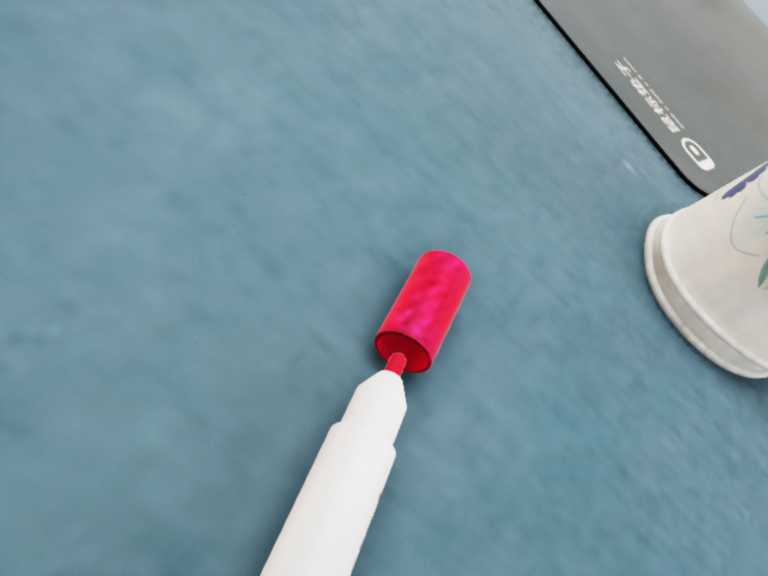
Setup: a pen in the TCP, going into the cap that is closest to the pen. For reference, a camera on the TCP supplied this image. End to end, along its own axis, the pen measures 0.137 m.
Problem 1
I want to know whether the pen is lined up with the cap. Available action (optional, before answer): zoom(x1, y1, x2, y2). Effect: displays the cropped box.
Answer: zoom(310, 220, 540, 450)
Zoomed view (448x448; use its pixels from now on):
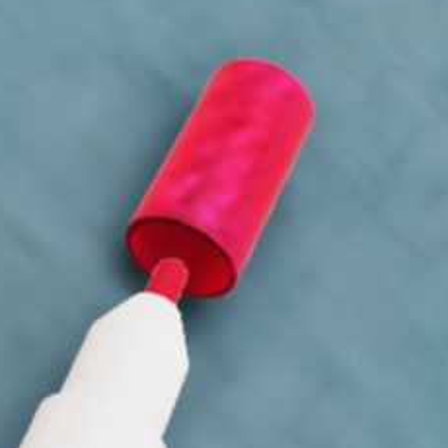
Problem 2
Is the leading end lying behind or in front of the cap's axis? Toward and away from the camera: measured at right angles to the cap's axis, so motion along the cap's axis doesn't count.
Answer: in front
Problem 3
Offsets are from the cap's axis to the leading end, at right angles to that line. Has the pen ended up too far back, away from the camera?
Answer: No
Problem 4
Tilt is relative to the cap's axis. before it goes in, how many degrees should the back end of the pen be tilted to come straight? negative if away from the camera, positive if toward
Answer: -4°
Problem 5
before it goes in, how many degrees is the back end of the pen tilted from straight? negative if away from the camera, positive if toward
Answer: +4°
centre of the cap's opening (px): (179, 259)
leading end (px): (175, 263)
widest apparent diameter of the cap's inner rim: 107 px
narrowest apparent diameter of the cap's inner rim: 58 px
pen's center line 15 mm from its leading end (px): (132, 364)
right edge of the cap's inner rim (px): (227, 284)
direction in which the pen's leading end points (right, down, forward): [0.34, -0.67, 0.66]
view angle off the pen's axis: 54°
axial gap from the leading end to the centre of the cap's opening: 5.0 mm
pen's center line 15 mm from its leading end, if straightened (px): (123, 364)
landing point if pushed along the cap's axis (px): (191, 233)
